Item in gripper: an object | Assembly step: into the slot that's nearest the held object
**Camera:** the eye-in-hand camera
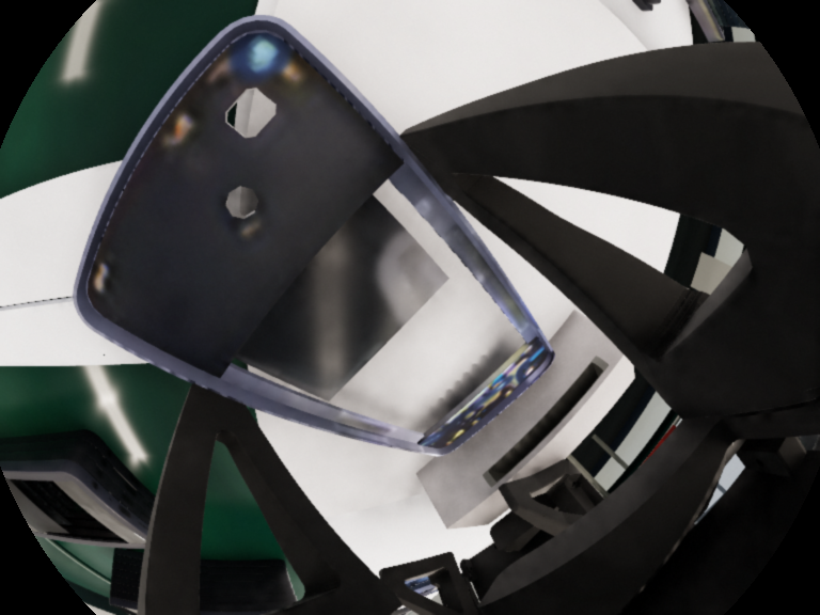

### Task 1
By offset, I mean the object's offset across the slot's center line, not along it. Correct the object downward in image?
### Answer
Yes
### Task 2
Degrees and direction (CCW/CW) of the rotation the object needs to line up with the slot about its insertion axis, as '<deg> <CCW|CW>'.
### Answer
4.7 CCW
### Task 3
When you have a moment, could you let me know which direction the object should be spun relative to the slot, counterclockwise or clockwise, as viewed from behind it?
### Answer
Counterclockwise
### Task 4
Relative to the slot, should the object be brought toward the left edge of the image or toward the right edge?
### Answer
It should be brought toward the right edge.
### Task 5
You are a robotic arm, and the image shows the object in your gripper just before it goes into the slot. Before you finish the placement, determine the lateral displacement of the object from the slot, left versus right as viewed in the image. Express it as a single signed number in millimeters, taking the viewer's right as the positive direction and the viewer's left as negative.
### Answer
-19 mm
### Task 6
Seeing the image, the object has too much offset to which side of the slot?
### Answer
The left
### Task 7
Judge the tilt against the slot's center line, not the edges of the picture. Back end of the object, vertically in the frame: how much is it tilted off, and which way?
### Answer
4.0°, down
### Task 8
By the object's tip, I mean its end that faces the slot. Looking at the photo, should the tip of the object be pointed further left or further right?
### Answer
It should be pointed further right.
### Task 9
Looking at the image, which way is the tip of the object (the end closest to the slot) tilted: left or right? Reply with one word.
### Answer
left
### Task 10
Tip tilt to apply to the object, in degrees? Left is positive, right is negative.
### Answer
-3.0°
